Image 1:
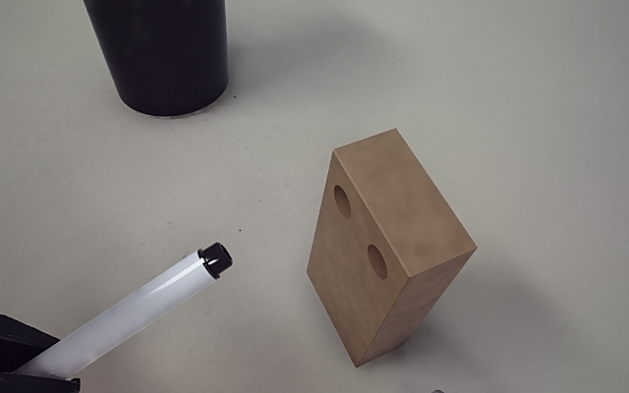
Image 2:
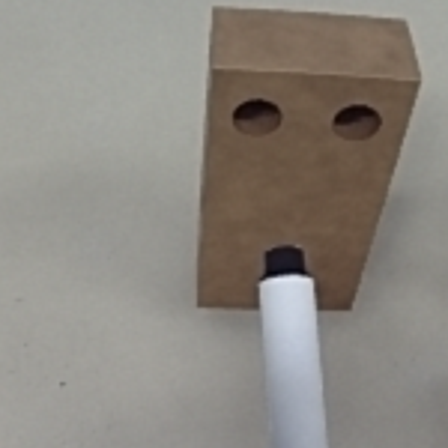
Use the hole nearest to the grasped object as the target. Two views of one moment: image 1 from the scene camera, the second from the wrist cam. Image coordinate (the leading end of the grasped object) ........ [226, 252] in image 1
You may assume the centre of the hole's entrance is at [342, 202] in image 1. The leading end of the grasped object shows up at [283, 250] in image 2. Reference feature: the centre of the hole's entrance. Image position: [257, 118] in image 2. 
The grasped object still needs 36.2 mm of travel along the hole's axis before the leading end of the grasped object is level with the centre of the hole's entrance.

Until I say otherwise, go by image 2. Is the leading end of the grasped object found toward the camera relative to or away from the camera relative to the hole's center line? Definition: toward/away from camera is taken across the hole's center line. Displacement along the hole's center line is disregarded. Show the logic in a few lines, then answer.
Image 2: leading end at [283, 250], hole at [257, 118]
Image 1: leading end at [226, 252], hole at [342, 202]
Let g be the gap along the axis, d the offset away from image 2's camera, and s the offset to the right in image 2
s ≈ 3.3 mm
In image 2 it looks 23.0 mm out along the axis: 0.68 g + 0.74 d - 0.01 s = 23.0
In image 1 it looks 32.7 mm out along the axis: 0.94 g + 0.29 d - 0.2 s = 32.7
Solving: g = 36.1 mm, d = -2.1 mm
Final answer: Toward
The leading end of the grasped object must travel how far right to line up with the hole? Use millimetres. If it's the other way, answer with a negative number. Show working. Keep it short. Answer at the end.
Leading end at [283, 250], hole at [257, 118]
Gap along the axis ≈ 36.2 mm
Pushed straight in, it lands at [273, 110]
Its miss has a component of 16.5 px right
Scale that way ≈ 5.0 px/mm
Offset = 16.5 / 5.0 = 3.3 mm
Final answer: -3.3
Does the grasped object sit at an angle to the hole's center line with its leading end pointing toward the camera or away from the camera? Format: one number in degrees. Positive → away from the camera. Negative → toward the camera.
-22
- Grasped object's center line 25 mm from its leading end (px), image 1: [145, 305]
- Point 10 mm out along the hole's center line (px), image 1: [310, 213]
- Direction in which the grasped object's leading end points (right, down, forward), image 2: [-0.08, -0.98, 0.17]
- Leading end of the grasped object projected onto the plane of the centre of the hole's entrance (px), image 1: [348, 205]
